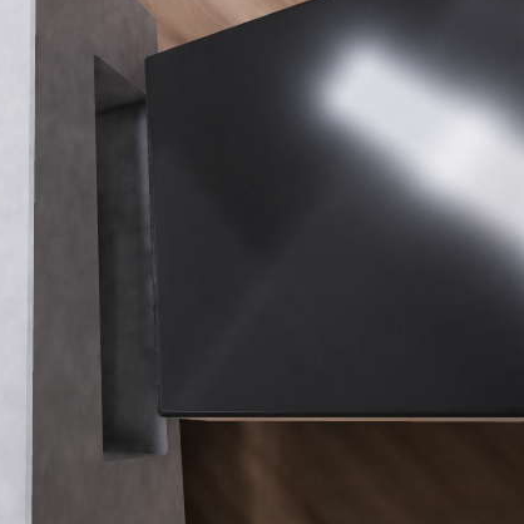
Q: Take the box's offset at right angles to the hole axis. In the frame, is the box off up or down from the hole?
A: up
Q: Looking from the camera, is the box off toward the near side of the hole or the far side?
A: Far side
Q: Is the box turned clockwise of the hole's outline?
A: Yes.
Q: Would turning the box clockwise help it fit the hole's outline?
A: No.
